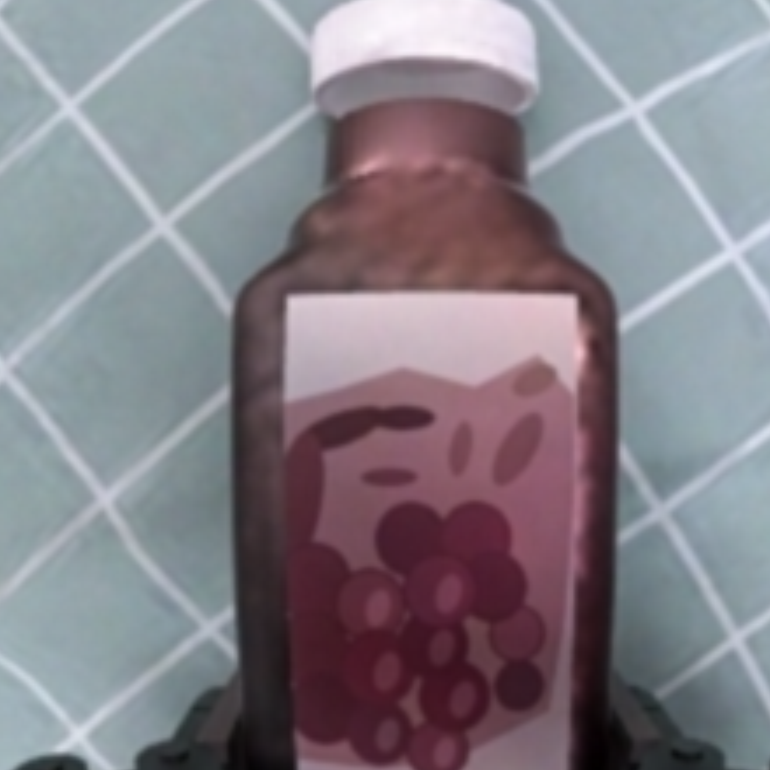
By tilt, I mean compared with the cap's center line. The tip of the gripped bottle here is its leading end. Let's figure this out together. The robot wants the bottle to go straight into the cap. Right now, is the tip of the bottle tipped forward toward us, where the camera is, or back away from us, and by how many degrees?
Back away from us, 9 degrees.

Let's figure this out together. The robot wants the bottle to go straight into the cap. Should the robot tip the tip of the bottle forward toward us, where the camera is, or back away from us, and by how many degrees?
Forward toward us, 9 degrees.

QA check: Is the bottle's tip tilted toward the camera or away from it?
The tip is tilted 9° away from the camera.
